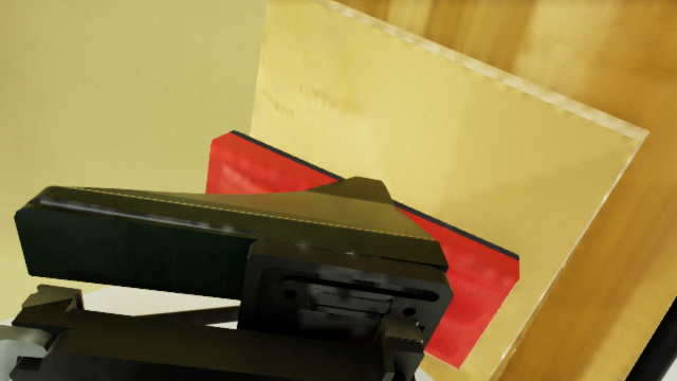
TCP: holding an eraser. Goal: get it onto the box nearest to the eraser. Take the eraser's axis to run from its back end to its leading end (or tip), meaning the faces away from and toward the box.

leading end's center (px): (350, 231)
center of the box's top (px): (359, 177)
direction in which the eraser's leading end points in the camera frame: [0.38, -0.40, 0.83]
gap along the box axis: 41.9 mm
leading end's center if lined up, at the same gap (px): (311, 188)
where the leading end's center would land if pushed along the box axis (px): (396, 213)
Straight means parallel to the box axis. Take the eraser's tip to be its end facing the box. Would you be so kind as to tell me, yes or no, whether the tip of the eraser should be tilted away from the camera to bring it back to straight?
No
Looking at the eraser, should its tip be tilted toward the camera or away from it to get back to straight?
toward
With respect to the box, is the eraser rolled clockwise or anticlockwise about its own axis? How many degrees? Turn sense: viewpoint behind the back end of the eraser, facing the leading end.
0°
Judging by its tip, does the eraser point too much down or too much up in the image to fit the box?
up
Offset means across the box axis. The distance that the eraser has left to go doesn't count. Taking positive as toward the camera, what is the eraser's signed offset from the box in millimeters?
+18.3 mm
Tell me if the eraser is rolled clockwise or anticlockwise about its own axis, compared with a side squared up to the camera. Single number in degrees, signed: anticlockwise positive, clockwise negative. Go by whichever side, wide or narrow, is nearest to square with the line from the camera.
13
